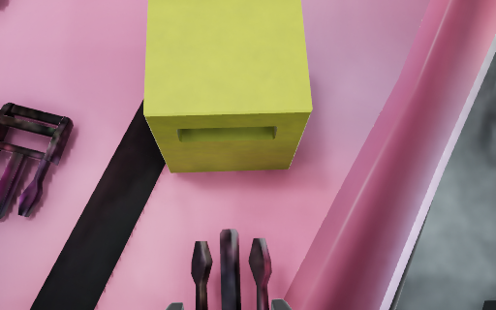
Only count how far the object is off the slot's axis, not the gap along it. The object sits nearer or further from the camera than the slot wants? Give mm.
Further, 8 mm.

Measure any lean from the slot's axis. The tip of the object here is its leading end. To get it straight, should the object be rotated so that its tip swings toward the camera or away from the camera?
Away from the camera

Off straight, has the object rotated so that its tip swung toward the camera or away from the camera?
Toward the camera

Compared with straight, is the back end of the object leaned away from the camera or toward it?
Away from the camera
